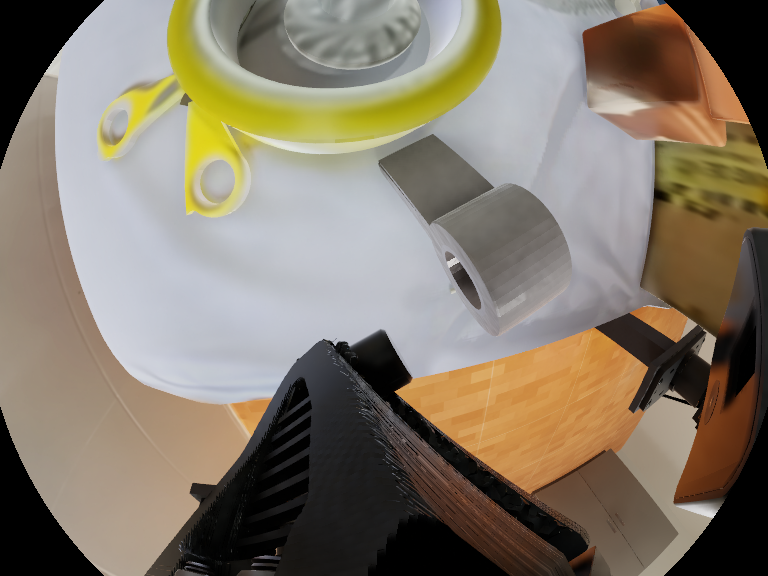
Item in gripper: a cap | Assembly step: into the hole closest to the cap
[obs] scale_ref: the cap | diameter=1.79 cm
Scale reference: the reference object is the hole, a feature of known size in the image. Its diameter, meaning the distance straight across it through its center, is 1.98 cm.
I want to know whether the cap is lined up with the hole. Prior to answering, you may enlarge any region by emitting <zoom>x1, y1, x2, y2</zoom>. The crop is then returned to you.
<zoom>320, 200, 570, 450</zoom>
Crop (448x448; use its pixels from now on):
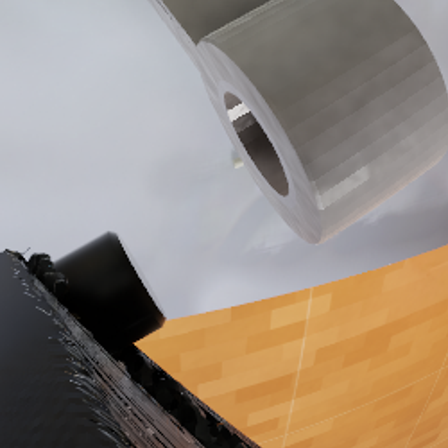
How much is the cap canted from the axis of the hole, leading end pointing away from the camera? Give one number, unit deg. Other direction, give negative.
3
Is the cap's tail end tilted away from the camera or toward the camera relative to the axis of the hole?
toward
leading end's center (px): [141, 275]
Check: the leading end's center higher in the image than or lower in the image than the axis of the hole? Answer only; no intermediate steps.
lower
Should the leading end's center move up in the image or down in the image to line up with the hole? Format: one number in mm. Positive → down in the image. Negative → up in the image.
-9.0
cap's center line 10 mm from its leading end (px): [87, 305]
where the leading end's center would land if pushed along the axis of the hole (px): [284, 191]
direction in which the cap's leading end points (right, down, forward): [0.86, -0.50, 0.02]
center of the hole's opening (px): [255, 144]
